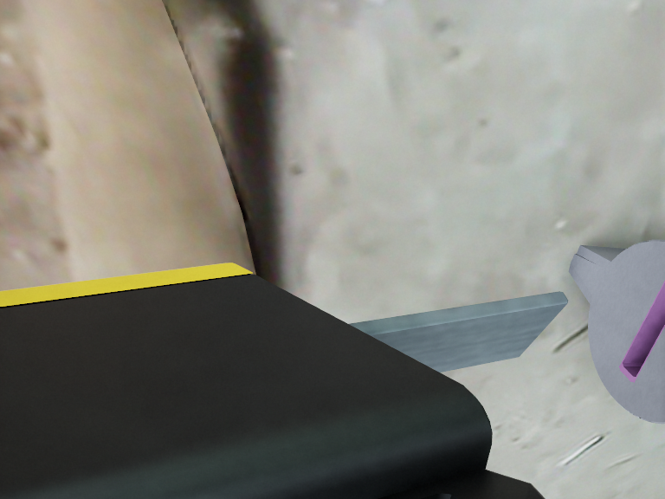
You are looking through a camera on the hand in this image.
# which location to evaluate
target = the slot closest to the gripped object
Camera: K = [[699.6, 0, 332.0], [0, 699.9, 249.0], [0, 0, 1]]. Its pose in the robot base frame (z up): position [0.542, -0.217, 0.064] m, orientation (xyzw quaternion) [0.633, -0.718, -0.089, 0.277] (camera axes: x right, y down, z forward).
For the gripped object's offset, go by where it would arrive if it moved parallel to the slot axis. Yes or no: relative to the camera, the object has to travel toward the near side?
No
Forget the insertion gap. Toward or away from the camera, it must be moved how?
Away from the camera
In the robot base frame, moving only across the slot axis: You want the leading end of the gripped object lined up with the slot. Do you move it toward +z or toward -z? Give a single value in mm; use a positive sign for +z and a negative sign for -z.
-2
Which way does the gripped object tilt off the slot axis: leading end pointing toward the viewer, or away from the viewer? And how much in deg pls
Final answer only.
away, 2°
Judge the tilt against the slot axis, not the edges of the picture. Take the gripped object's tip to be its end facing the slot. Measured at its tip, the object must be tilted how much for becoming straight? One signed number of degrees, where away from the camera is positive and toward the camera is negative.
-2°
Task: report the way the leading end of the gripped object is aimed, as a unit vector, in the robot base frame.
[-0.16, -0.98, -0.12]
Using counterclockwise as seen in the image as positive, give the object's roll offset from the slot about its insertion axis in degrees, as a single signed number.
-21
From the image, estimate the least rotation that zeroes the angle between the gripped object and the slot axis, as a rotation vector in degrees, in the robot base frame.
[-6, 2, -6]
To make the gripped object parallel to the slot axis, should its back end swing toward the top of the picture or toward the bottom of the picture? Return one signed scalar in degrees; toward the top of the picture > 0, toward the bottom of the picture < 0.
9
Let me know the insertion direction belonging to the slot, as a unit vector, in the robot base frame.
[-0.27, -0.96, 0.00]
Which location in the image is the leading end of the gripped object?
(540, 325)
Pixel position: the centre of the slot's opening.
(650, 330)
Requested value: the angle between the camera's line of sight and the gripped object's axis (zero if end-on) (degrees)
51°
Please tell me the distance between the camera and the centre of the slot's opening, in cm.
19.4 cm
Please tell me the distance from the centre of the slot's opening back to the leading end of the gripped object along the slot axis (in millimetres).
35 mm
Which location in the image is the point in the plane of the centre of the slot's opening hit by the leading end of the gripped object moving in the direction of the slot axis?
(658, 328)
